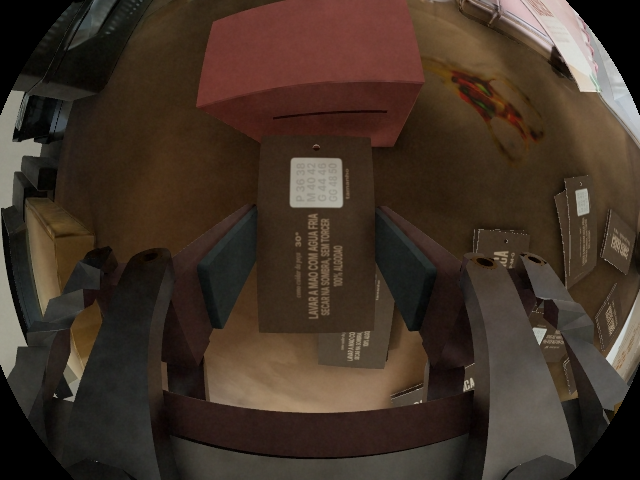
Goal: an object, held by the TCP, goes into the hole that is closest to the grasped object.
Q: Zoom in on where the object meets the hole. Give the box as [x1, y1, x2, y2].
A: [160, 90, 480, 410]
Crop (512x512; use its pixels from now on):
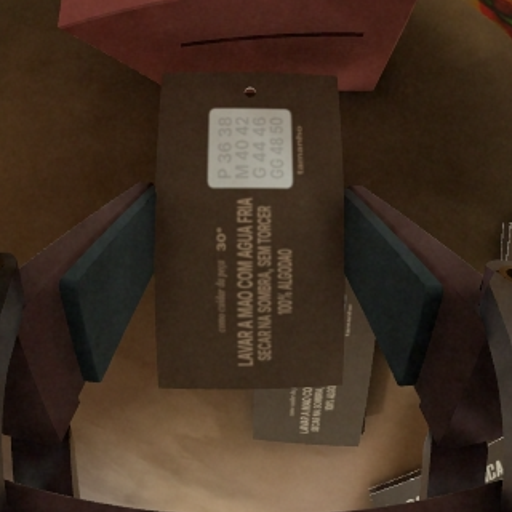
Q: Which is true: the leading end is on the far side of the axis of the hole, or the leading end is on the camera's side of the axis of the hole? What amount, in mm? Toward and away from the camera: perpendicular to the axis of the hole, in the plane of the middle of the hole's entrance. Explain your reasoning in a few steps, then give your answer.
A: Leading end at (250, 72), hole at (268, 36)
Gap along the axis ≈ 9.0 mm
Pushed straight in, it lands at (250, 44)
Its miss has a component of 7.3 px away from the camera
Scale that way ≈ 1.31 px/mm
Offset = 7.3 / 1.31 = 5.6 mm
=> far side, 5.6 mm
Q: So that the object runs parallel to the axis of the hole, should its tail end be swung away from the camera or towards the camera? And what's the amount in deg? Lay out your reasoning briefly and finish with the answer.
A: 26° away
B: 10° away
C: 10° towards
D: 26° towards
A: If it were straight, the object would be seen about 72° from end-on
It's seen about 62° from end-on
Its tail end leans 72 - 62 = 10° towards the camera, so its leading end points away from the camera
=> B
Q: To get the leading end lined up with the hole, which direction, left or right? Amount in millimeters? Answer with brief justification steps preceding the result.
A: Leading end at (250, 72), hole at (268, 36)
Gap along the axis ≈ 9.0 mm
Pushed straight in, it lands at (250, 44)
Its miss has a component of 18.3 px left
Scale that way ≈ 3.58 px/mm
Offset = 18.3 / 3.58 = 5.1 mm
=> right, 5.1 mm
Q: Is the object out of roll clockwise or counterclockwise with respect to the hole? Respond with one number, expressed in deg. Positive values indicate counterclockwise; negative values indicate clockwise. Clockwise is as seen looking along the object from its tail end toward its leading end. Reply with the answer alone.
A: -13
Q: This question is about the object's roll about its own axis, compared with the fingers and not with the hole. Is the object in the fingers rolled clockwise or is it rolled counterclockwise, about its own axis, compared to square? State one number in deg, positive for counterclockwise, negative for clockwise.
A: -2
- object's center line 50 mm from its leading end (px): (250, 250)
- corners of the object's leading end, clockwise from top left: (162, 73), (337, 76), (336, 77), (162, 75)
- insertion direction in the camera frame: [-0.01, -0.99, -0.13]
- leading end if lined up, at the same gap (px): (268, 66)
